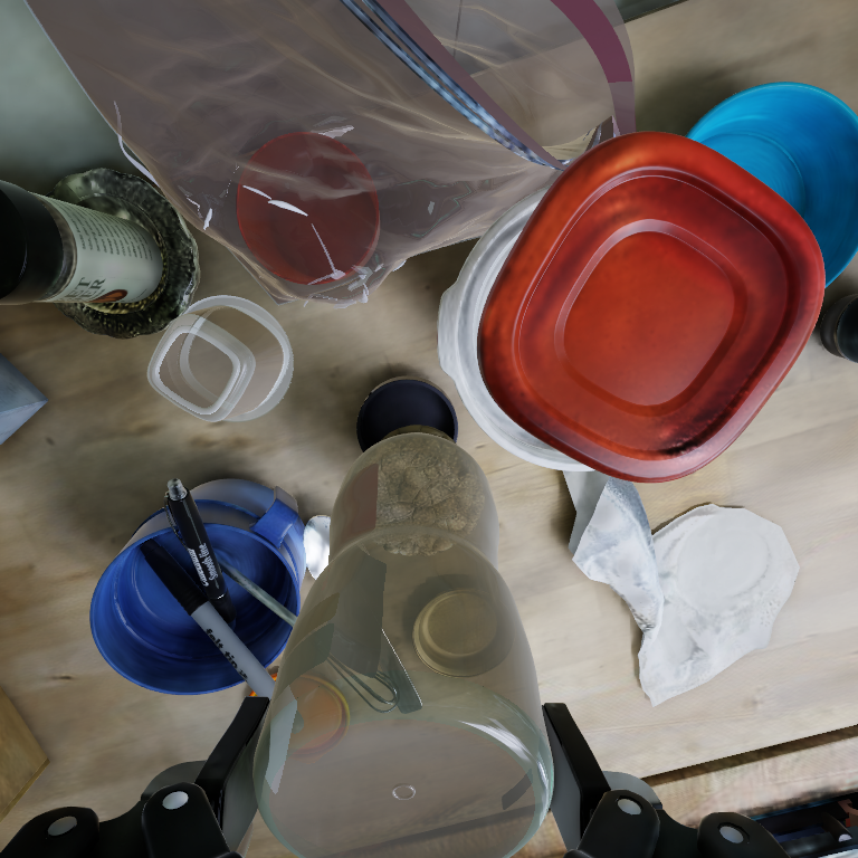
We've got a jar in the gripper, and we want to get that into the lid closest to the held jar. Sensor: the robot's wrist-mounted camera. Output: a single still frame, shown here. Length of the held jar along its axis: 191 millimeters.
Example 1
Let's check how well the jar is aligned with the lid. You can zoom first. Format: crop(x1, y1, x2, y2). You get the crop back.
crop(140, 270, 660, 790)
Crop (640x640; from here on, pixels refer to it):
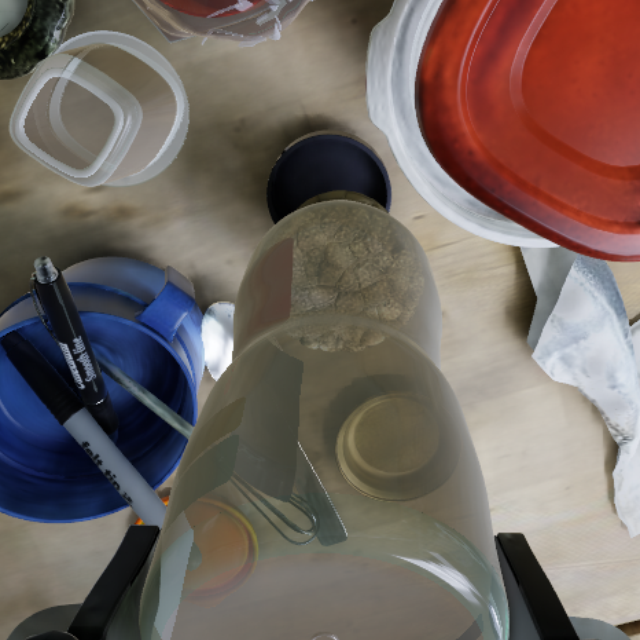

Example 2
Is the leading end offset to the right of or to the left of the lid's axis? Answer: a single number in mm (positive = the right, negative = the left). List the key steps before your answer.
Leading end at (341, 243), lid at (329, 196)
Gap along the axis ≈ 17.6 mm
Pushed straight in, it lands at (341, 232)
Its miss has a component of 15.0 px to the right
Scale that way ≈ 1.93 px/mm
Offset = 15.0 / 1.93 = 7.8 mm
Answer: 7.8

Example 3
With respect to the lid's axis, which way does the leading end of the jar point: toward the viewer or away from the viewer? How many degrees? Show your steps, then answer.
Leading end at (341, 243)
50 mm back along its center line: (339, 298)
If it were straight, that would be at (340, 282)
The difference has a component of 16.6 px away from the viewer
At about 2.23 px/mm, that's 16.6 / 2.23 = 7.4 mm
Its rear end leans asin(7.4 / 50) = 9° that way, so its leading end points toward the viewer
Answer: toward, 9°

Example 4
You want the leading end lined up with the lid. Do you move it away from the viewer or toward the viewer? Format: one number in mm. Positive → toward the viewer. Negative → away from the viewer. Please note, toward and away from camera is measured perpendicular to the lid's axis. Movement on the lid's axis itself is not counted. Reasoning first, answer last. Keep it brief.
Leading end at (341, 243), lid at (329, 196)
Gap along the axis ≈ 17.6 mm
Pushed straight in, it lands at (341, 232)
Its miss has a component of 34.9 px away from the viewer
Scale that way ≈ 1.86 px/mm
Offset = 34.9 / 1.86 = 18.8 mm
Answer: 18.8
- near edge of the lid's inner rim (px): (332, 138)
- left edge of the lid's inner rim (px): (270, 192)
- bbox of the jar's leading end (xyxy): [284, 190, 398, 292]
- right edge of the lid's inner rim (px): (387, 200)
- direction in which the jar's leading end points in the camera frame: [0.00, -0.39, 0.92]
